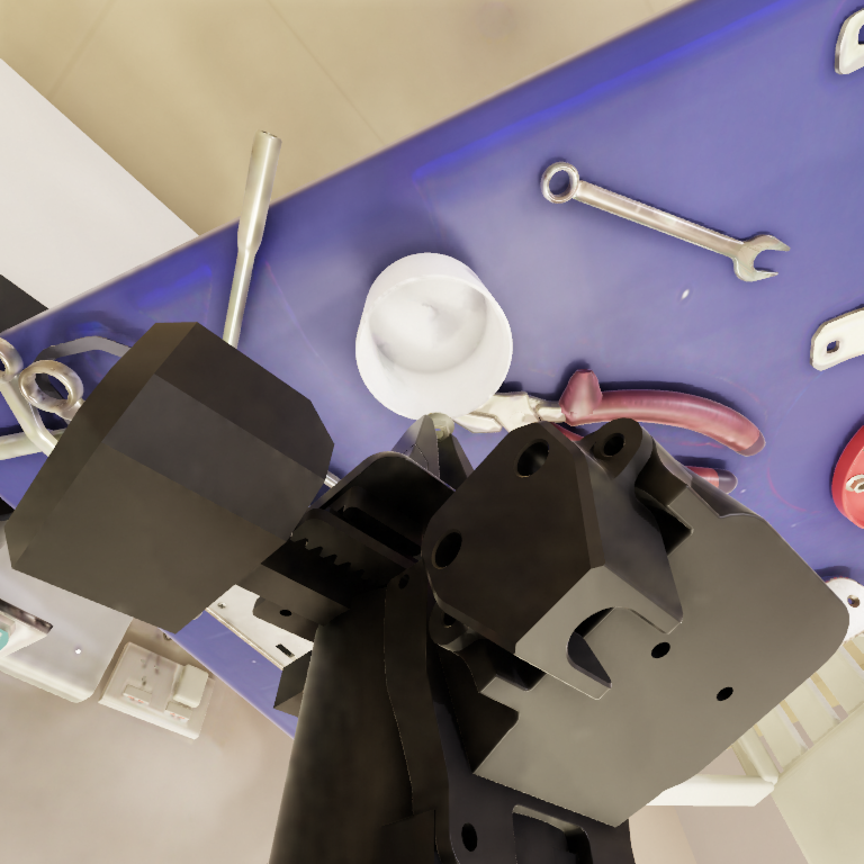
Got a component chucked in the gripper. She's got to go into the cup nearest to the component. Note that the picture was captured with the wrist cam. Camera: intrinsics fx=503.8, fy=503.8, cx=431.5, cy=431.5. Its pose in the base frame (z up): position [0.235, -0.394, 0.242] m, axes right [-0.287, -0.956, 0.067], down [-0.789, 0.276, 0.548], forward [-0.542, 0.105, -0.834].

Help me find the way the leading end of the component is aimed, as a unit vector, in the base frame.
[0.06, -0.10, -0.99]

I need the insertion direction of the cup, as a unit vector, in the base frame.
[0.00, 0.00, -1.00]

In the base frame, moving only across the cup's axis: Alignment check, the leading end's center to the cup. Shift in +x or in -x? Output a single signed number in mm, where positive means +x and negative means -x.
18.1

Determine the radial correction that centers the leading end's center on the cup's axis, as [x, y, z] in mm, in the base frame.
[18.1, -6.5, 0.0]

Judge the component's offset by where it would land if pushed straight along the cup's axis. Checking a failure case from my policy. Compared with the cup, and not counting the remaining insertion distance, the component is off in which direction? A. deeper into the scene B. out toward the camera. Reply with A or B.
A

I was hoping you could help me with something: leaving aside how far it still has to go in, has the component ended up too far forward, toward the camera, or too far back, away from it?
back

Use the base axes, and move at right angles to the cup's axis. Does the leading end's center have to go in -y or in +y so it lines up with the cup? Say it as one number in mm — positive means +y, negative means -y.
-6.5

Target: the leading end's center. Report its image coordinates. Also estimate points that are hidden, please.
(436, 425)

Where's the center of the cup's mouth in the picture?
(434, 354)

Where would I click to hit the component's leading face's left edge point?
(419, 427)

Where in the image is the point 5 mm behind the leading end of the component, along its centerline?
(436, 433)

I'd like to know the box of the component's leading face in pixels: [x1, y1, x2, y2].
[419, 411, 454, 439]

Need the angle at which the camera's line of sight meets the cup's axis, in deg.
25 degrees

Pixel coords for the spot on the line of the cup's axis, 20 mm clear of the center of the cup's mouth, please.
(438, 376)

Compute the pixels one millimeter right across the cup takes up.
2.4

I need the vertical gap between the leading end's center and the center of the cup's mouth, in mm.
26.0 mm

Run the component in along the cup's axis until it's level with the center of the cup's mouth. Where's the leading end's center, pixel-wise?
(432, 394)

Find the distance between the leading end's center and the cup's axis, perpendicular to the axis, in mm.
19.2 mm
